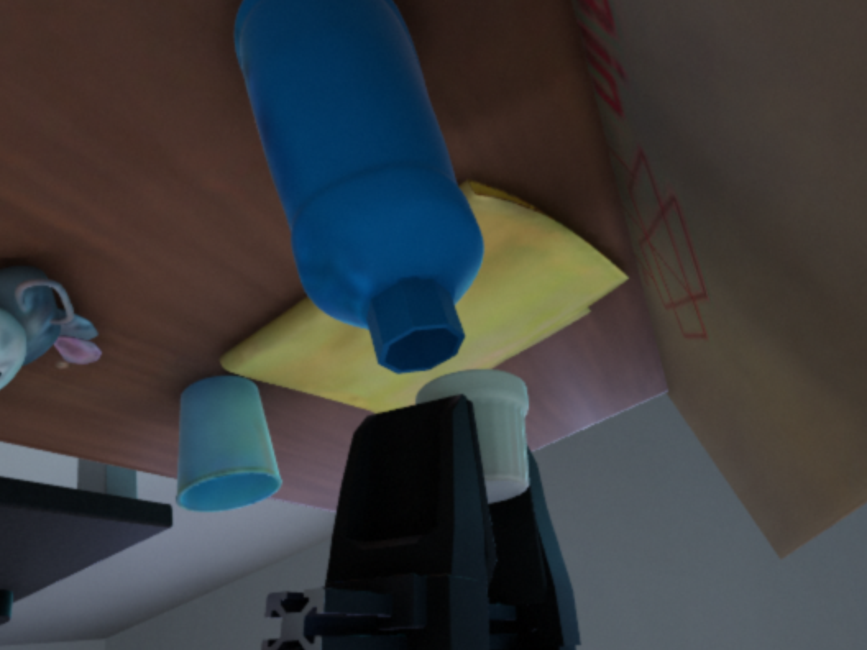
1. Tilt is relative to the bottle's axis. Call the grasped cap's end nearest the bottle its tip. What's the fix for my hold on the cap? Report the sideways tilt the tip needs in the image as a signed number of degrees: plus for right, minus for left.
-11.3°
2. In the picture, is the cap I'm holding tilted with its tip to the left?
No
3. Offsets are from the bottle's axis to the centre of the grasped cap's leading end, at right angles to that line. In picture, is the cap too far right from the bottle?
Yes
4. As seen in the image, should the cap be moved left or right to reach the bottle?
Left
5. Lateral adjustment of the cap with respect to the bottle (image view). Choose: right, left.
Left
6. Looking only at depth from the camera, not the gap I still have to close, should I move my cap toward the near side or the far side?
Toward the near side.
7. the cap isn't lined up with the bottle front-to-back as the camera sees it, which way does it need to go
forward, toward the camera
